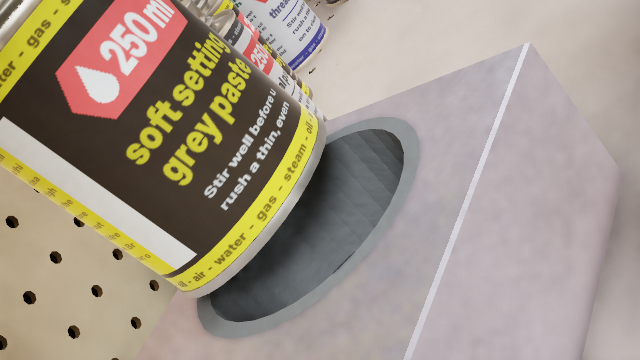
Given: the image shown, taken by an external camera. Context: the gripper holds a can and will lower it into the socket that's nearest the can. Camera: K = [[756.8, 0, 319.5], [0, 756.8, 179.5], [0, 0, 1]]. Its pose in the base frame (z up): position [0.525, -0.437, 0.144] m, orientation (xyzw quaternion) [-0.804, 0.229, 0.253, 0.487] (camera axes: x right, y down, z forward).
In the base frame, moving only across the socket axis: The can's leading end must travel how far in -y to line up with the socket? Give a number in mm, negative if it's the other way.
+9.6
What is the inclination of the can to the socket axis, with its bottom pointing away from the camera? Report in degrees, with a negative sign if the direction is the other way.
-5
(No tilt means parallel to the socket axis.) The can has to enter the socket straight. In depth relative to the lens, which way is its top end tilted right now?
Away from the lens
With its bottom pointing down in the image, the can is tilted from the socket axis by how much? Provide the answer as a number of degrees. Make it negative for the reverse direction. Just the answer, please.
-7
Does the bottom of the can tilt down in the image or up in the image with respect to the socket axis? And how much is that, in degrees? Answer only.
Up, 7°
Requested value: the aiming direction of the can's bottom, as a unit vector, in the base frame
[0.14, -0.05, -0.99]
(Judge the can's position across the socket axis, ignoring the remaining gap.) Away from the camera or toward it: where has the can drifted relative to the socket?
Away from it
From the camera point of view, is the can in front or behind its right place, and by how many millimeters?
Behind, 12.0 mm
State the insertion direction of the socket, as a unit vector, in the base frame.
[0.00, 0.00, -1.00]
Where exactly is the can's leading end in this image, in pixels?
x=252, y=204
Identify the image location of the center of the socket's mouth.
x=302, y=219
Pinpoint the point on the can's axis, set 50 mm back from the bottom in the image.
x=112, y=98
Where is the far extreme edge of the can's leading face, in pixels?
x=234, y=182
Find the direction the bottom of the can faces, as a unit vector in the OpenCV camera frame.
[0.74, 0.59, 0.33]
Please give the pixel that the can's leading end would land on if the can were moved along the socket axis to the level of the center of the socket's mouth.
x=272, y=224
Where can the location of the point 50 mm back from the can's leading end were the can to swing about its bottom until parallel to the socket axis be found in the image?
x=128, y=83
